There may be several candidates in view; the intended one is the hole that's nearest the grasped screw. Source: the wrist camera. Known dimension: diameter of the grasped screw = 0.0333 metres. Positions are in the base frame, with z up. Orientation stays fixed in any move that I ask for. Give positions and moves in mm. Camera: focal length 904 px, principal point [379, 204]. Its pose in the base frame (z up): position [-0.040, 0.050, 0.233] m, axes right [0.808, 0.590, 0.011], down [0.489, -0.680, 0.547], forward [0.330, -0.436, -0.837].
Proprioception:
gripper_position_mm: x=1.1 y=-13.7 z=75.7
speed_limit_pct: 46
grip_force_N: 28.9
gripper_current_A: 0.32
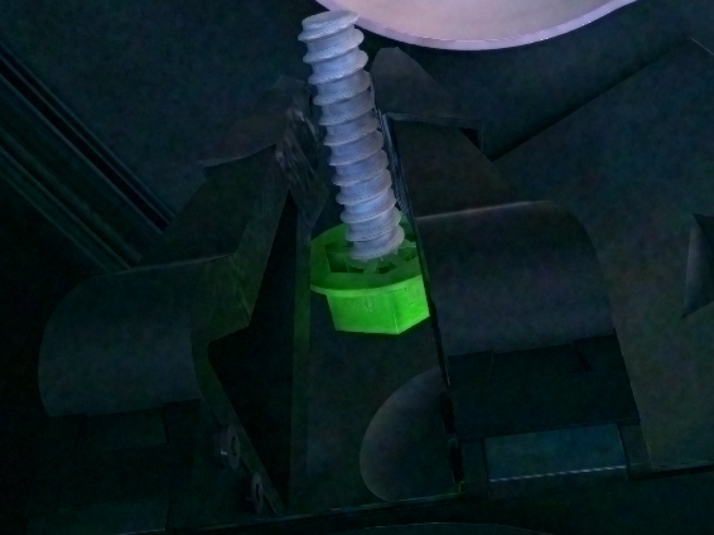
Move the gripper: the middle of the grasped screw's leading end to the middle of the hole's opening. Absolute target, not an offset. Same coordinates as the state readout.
x=24.1 y=-31.0 z=84.8
